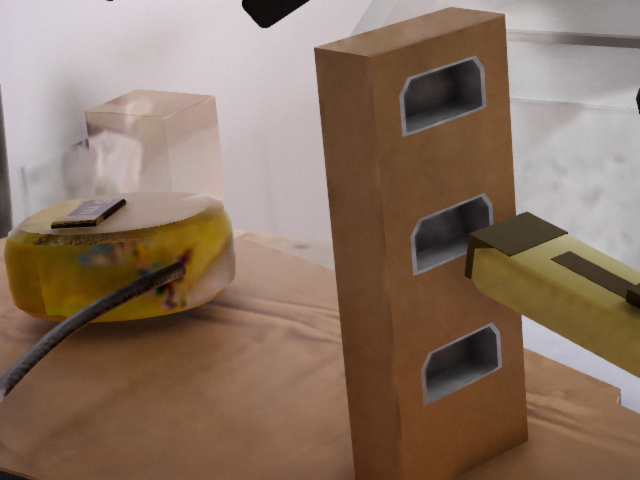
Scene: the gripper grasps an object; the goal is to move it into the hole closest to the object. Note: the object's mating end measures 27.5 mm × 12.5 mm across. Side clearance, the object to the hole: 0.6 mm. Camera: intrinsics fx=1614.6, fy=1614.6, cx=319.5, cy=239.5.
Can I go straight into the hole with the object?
No. Tilt the object's rear end 10.9 degrees toward the top of the picture and 4.3 degrees to the near side, pivoting on its leading end. Then slide it straight in.
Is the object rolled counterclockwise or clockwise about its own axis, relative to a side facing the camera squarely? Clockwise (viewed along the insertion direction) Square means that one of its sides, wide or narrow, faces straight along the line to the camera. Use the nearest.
counterclockwise
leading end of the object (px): (495, 243)
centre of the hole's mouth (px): (453, 232)
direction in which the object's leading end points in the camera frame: [-0.65, -0.39, 0.65]
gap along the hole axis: 15 mm
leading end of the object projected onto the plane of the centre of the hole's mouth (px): (454, 232)
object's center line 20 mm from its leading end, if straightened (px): (554, 258)
